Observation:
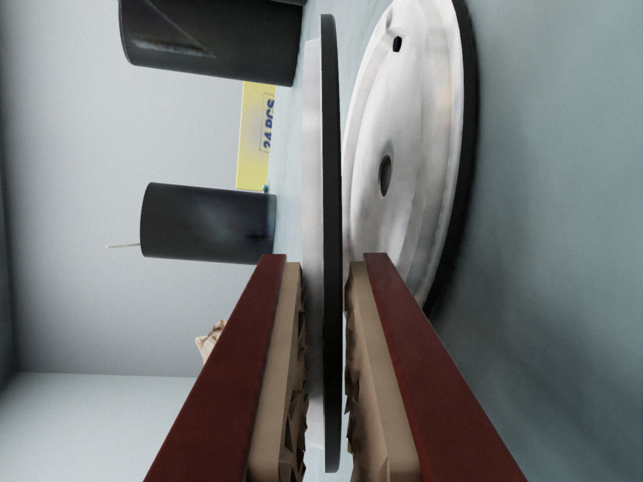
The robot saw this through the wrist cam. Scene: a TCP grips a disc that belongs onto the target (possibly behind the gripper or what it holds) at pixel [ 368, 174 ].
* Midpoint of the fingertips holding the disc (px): (325, 329)
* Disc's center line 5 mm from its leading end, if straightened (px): (311, 241)
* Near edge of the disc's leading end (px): (343, 281)
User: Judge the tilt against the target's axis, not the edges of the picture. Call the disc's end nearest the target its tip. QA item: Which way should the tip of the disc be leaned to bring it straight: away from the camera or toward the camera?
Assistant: The tip should be leaned 9° away from the camera.
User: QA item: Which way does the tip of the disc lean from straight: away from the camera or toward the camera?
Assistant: The tip leans 9° toward the camera.
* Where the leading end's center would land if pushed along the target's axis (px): (378, 246)
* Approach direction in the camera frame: [0.98, 0.08, 0.17]
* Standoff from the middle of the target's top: 10.9 mm
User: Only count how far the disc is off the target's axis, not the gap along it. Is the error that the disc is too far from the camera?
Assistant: No
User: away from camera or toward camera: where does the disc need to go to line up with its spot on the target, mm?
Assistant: away from camera, 16.4 mm
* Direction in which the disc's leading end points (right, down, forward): [1.00, -0.01, 0.00]
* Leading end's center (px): (333, 242)
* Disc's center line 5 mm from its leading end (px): (311, 243)
